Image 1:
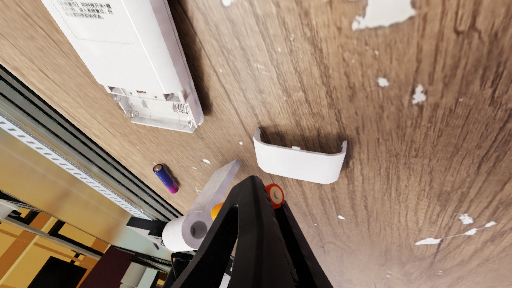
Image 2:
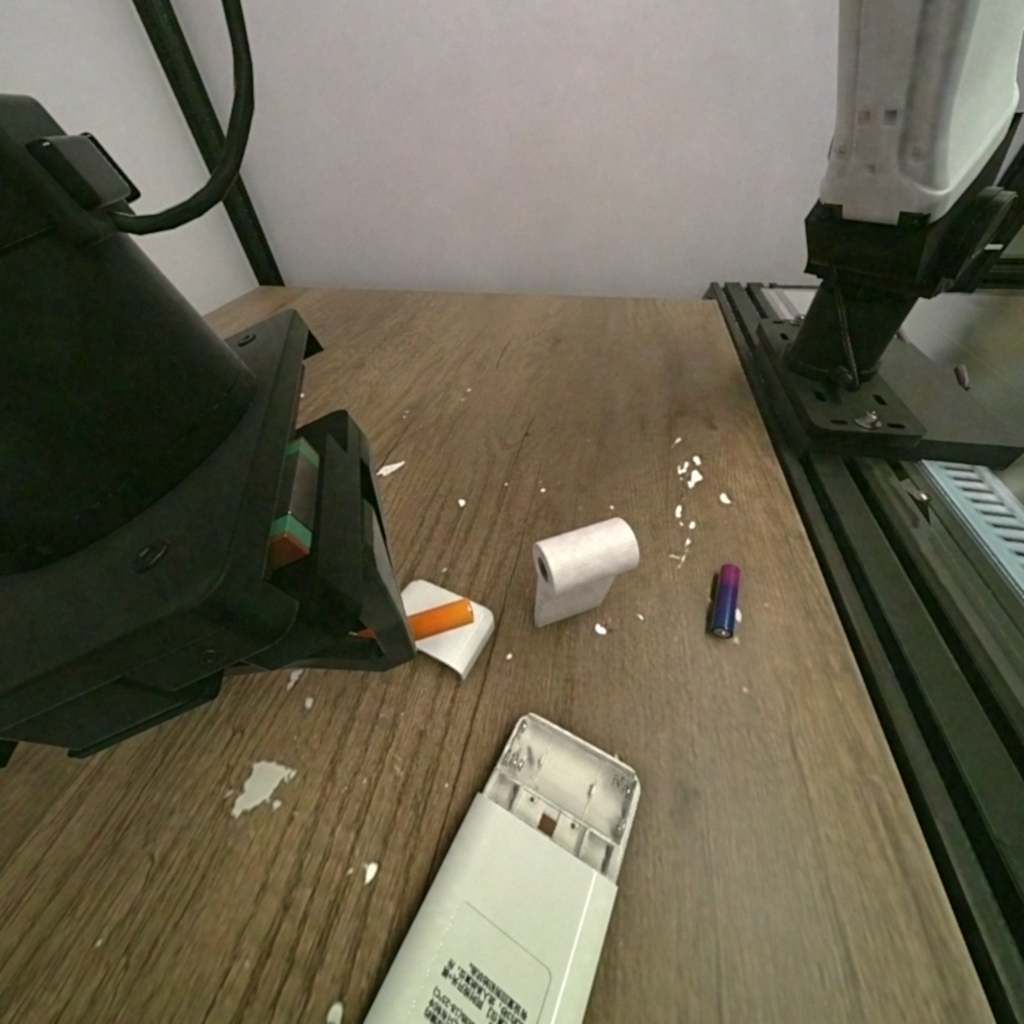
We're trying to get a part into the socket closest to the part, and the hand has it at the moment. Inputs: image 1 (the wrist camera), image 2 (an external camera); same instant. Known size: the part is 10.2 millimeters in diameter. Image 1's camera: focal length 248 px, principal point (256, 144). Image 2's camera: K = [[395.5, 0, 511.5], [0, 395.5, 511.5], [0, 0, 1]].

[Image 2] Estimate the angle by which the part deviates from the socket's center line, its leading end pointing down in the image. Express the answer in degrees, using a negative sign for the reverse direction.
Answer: 1
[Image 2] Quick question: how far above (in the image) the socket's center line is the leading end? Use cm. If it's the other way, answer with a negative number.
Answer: -0.61
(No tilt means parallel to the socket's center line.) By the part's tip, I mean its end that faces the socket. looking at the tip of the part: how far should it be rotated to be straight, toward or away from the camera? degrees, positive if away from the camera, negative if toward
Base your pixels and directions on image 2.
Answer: +6°
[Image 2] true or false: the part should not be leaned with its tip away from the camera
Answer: false
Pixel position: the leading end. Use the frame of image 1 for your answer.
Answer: (218, 214)
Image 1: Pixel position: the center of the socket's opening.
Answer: (199, 229)
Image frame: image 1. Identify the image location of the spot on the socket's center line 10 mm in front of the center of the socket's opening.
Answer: (205, 228)
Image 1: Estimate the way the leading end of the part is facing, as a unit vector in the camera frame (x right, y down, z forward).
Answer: [-0.65, 0.37, 0.66]
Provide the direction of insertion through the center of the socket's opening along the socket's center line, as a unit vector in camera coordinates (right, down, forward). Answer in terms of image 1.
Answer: [-0.58, 0.35, 0.74]
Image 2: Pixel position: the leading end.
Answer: (471, 609)
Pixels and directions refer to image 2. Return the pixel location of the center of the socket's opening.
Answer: (542, 569)
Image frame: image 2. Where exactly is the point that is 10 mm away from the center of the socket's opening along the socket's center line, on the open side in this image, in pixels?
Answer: (520, 577)
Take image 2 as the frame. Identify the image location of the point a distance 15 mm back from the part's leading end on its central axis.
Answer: (434, 621)
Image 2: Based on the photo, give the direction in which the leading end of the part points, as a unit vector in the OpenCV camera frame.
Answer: [0.95, -0.28, 0.10]
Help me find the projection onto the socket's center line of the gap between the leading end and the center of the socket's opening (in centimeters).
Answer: 3.24
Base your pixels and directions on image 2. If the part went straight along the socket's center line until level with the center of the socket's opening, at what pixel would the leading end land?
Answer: (547, 583)
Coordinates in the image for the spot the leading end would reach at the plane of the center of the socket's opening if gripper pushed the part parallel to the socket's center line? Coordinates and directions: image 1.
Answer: (194, 221)
